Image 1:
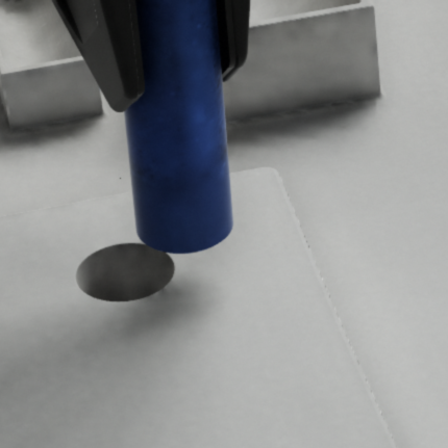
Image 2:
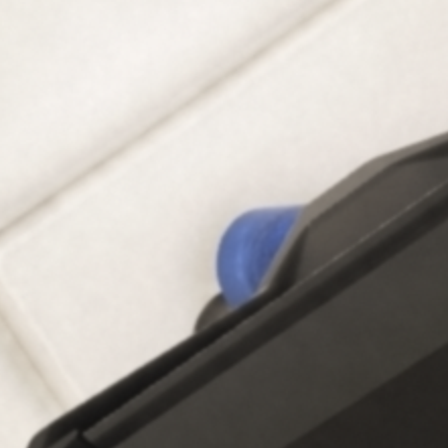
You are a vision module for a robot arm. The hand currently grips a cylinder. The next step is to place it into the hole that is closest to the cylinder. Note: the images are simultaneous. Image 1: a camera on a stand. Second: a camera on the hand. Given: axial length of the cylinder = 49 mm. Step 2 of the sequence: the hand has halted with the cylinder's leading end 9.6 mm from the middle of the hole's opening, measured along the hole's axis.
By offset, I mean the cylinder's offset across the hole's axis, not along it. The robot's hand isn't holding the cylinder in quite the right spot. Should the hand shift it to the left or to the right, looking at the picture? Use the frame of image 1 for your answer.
It should shift it to the left.
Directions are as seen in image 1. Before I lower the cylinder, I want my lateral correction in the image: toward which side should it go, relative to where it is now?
The left.
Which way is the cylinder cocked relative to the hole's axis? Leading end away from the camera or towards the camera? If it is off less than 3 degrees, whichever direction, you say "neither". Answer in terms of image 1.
neither
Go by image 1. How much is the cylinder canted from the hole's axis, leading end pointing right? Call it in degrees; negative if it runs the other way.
-1
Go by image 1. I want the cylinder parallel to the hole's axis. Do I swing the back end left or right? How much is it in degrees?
1 degree left
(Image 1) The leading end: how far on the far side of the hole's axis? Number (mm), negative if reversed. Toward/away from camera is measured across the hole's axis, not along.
-4
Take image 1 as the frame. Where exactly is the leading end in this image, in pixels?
(184, 228)
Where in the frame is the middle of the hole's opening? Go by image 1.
(124, 271)
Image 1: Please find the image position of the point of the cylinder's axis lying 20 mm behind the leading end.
(175, 125)
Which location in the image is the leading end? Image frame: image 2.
(265, 266)
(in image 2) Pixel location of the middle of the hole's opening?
(245, 343)
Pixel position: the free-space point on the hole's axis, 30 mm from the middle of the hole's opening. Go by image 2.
(348, 359)
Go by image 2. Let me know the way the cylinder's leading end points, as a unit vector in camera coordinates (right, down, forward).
[-0.42, 0.01, 0.91]
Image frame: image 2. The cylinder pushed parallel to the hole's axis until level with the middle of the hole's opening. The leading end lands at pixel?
(235, 264)
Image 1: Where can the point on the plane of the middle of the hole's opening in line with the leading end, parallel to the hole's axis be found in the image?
(190, 276)
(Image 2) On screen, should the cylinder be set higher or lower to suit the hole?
lower
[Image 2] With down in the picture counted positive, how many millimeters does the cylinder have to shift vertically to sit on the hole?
11 mm
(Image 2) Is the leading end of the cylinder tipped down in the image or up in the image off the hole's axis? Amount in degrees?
1 degree down
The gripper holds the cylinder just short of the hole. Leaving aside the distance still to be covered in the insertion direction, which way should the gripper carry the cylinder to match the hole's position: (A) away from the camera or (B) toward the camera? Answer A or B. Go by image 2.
A
